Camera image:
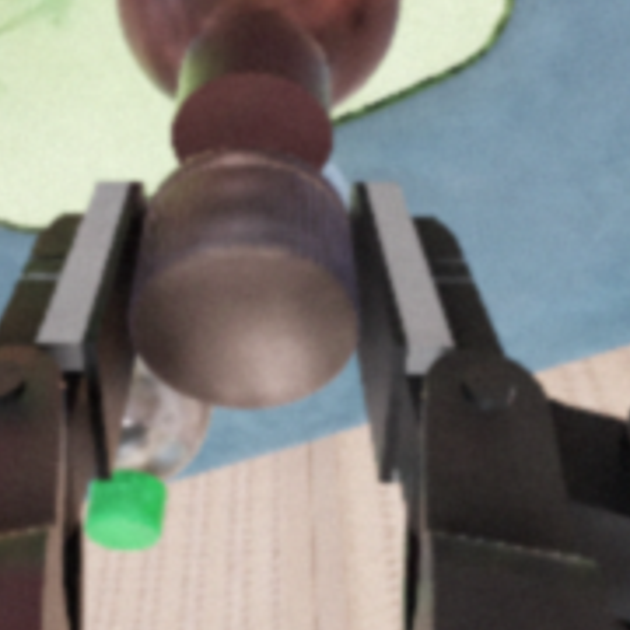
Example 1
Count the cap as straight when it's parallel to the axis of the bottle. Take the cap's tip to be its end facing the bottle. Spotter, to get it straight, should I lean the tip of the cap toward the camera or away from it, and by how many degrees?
Toward the camera, 6.8°
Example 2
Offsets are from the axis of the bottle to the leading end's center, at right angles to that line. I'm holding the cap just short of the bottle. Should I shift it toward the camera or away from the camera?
I should shift it toward the camera.
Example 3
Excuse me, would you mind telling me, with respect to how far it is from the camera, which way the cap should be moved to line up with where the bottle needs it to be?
Nearer the camera
